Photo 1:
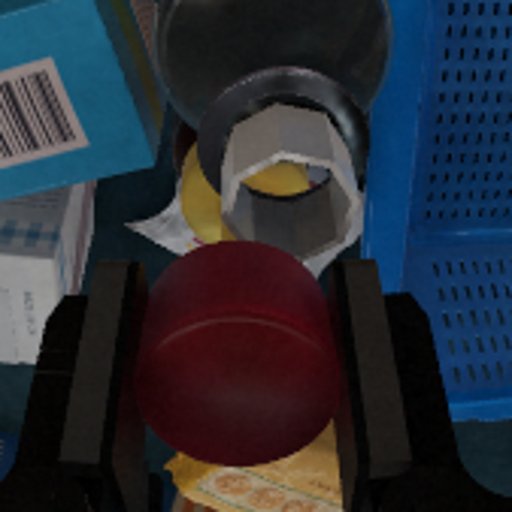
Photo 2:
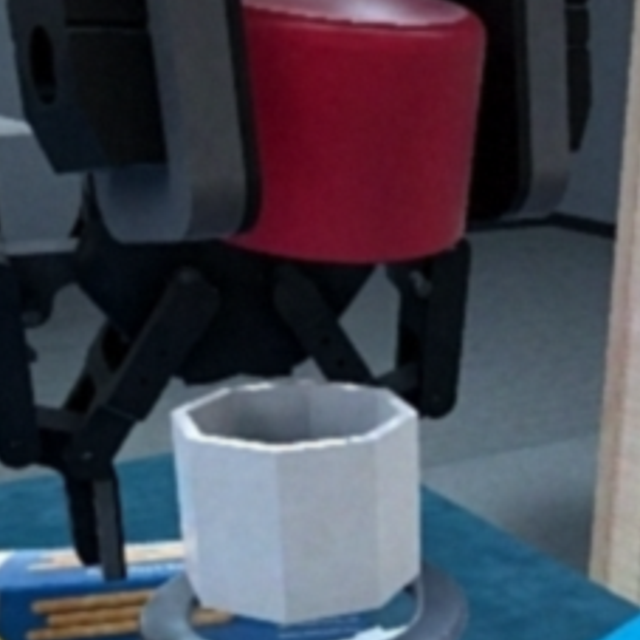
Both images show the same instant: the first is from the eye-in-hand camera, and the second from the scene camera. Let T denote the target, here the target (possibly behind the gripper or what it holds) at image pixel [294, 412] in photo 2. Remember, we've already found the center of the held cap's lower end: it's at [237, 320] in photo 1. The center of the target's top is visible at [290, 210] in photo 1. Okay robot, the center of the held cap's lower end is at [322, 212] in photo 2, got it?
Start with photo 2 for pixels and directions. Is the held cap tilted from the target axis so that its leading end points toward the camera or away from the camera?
away
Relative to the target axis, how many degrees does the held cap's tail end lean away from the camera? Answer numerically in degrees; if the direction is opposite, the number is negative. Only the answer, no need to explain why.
-10
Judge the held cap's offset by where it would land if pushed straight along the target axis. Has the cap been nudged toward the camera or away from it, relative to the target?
Away from it
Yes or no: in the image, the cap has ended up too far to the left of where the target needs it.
No
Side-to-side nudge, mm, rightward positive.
-3.8 mm
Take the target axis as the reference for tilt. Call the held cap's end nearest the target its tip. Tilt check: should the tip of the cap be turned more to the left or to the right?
right
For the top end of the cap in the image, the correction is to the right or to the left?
left
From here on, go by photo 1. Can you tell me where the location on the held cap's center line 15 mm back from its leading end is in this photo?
[237, 373]
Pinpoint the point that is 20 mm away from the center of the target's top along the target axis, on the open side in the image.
[298, 284]
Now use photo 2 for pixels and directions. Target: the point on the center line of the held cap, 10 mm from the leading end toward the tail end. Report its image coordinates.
[327, 113]
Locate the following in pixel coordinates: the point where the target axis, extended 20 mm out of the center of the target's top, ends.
[283, 204]
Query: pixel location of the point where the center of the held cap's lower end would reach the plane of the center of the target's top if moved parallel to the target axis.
[329, 377]
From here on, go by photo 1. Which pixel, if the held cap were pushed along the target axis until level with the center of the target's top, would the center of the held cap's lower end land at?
[236, 254]
